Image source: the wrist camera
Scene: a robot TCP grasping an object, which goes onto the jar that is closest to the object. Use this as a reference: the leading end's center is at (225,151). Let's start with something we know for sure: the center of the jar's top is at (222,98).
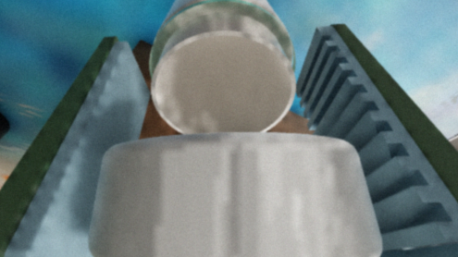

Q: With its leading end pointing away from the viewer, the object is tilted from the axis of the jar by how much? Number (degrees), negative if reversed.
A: -29

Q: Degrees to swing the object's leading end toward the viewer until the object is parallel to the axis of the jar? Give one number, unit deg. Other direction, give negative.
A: -29

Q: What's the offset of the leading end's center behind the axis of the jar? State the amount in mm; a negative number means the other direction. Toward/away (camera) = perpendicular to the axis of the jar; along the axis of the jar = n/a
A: 0.3
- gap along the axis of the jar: 18.5 mm
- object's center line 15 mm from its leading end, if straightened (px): (228,225)
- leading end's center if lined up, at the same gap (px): (224,150)
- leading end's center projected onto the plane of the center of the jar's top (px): (223,99)
